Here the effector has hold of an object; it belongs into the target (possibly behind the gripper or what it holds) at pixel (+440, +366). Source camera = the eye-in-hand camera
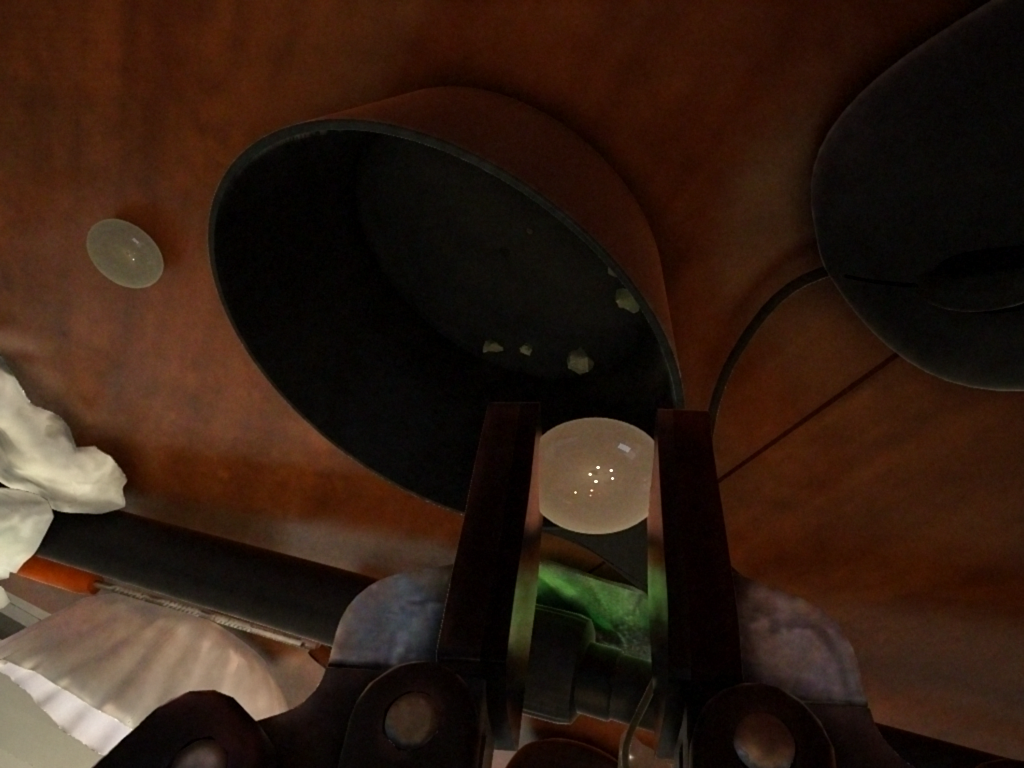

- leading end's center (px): (595, 454)
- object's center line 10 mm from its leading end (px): (594, 510)
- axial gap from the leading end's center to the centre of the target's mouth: 19 mm
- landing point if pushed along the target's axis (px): (622, 368)

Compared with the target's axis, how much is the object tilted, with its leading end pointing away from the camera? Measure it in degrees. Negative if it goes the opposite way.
+5.1

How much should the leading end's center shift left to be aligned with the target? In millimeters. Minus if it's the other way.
+28

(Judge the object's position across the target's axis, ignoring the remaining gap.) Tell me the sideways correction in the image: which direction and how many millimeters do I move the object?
Left, 28 mm

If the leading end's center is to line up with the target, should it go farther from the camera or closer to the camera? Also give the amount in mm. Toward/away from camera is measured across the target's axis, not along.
17 mm farther

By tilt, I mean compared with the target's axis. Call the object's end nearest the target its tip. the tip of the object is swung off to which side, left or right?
left

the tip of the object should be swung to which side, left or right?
right
